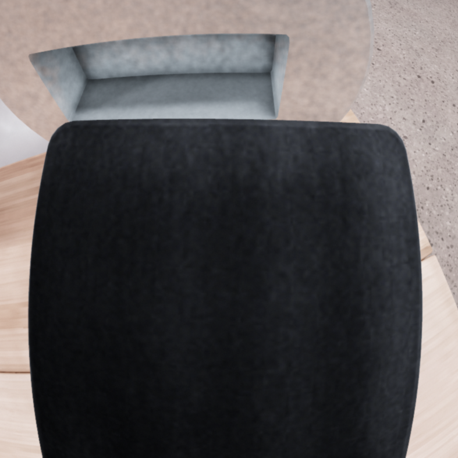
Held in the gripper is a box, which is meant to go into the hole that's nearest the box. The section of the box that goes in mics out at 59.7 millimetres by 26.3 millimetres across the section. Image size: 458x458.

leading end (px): [224, 146]
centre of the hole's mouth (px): [154, 84]
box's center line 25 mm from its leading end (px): [222, 282]
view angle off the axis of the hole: 46°
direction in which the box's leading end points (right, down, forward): [0.01, -0.93, 0.36]
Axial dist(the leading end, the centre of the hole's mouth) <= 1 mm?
no
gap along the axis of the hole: 19.1 mm
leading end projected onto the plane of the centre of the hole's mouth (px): [226, 77]
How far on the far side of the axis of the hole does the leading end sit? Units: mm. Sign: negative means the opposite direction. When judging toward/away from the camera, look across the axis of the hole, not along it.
-5.5
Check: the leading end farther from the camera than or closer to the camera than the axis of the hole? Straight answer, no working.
closer
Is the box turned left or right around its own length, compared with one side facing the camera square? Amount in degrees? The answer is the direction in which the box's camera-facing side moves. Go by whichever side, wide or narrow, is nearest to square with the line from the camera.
1° left
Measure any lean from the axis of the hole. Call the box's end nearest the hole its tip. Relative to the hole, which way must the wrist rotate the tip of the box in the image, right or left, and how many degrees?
Right, 3 degrees
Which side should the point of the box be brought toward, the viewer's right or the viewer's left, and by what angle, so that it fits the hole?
The viewer's right, 3°
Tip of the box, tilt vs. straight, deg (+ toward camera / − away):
10°
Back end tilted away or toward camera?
away
